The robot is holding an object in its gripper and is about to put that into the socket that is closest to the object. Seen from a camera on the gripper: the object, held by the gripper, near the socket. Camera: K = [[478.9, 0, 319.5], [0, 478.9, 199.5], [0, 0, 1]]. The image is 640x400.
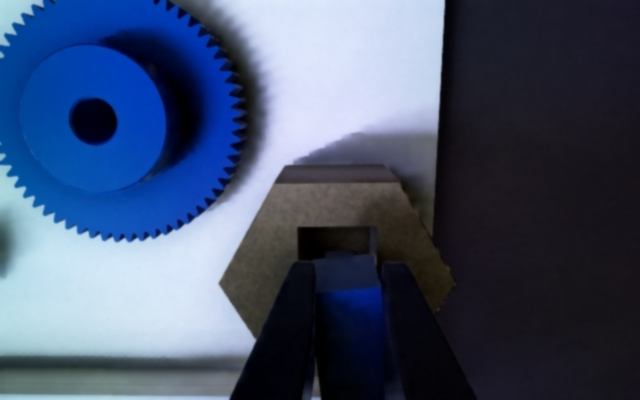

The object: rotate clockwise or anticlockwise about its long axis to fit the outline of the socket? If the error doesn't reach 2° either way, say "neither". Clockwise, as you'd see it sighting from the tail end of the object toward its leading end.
clockwise
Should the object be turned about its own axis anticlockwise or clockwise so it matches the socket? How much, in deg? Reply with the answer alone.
clockwise, 6°
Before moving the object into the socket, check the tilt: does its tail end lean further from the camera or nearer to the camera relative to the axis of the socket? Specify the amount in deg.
further, 2°
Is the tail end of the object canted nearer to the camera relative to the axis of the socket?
no
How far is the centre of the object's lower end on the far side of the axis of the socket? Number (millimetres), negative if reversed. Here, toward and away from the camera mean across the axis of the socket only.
0.3
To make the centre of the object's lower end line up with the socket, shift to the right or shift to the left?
left
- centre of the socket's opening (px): (337, 283)
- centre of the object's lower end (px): (347, 285)
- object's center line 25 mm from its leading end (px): (350, 345)
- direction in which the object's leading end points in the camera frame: [0.04, -0.23, 0.97]
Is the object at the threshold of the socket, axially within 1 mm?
yes
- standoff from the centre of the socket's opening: 0.7 mm
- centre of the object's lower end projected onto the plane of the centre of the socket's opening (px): (347, 284)
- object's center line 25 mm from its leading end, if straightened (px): (354, 340)
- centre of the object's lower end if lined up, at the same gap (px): (337, 284)
